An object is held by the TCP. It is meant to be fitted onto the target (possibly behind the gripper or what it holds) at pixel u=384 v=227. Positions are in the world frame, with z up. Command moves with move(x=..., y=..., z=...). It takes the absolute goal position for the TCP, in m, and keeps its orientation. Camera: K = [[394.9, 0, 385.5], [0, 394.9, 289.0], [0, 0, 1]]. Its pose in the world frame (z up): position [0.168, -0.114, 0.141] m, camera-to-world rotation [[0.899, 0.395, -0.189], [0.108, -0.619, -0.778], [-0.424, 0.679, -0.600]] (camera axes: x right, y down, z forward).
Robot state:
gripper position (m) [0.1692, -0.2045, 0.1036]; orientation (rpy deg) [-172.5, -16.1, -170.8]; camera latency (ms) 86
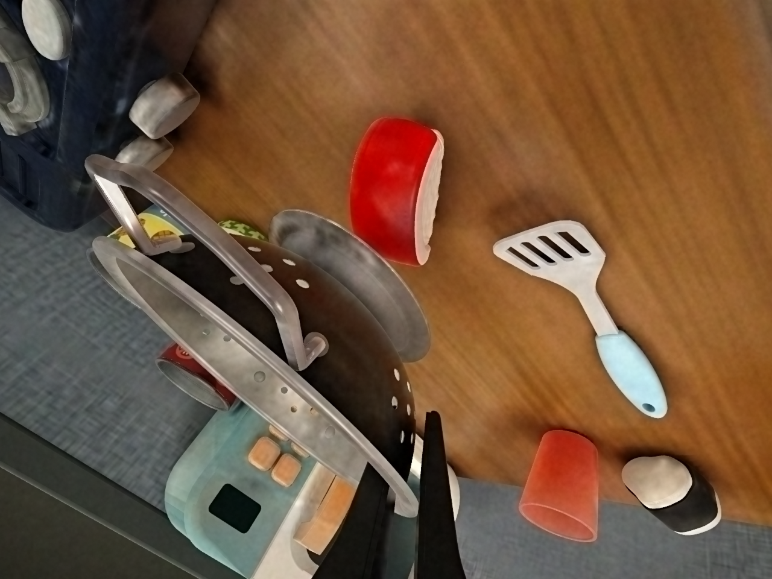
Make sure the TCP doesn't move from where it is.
move(x=0.1692, y=-0.2045, z=0.1036)
